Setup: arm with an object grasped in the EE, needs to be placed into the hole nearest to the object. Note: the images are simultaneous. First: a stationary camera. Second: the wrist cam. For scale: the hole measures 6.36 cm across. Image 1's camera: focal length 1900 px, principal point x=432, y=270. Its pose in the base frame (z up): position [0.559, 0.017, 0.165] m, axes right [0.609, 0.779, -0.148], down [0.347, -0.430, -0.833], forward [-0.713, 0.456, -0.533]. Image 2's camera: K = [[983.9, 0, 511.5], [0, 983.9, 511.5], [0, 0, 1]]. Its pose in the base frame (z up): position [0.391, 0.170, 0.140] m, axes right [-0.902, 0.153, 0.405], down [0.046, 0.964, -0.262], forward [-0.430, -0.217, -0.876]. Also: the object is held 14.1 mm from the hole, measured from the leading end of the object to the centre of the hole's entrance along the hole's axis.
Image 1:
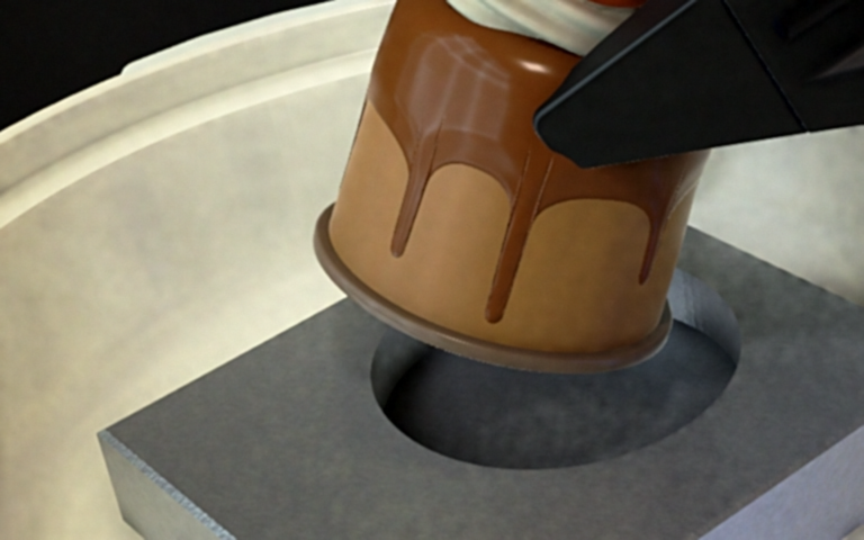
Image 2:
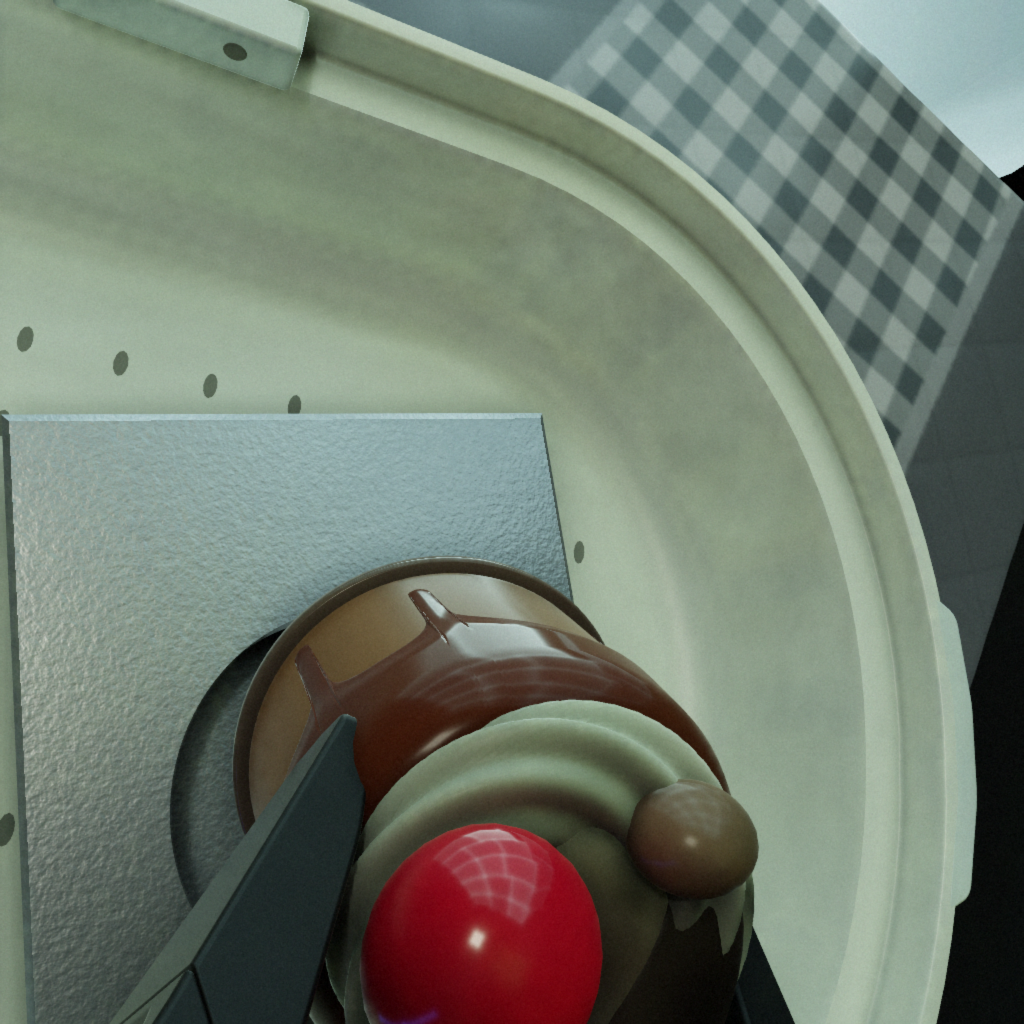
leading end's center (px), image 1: x=490, y=283
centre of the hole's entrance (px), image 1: x=553, y=351
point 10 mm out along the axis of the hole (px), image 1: x=546, y=303
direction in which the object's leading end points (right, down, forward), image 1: [-0.24, 0.88, 0.41]
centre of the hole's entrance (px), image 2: x=373, y=794
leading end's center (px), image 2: x=437, y=747
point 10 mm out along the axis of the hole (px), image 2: x=391, y=794
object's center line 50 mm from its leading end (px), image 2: x=545, y=908
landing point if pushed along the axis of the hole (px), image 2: x=409, y=751
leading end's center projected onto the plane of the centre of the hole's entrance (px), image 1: x=501, y=351

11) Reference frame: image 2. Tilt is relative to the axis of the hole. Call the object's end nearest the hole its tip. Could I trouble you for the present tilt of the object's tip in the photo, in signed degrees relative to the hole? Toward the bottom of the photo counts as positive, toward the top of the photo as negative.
-22°

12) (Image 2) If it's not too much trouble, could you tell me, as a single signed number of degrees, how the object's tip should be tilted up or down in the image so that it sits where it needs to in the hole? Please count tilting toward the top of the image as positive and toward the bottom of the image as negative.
-22°

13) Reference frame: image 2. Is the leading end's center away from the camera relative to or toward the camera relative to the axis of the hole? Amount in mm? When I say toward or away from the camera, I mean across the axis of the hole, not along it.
away, 6.7 mm

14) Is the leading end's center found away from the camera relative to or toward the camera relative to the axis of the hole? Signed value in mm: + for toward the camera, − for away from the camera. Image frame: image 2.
-6.7

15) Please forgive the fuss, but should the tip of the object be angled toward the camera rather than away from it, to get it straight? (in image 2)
Yes

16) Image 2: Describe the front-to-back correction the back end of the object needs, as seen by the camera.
Leaning away from the camera

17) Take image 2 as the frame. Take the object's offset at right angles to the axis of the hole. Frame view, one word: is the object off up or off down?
up
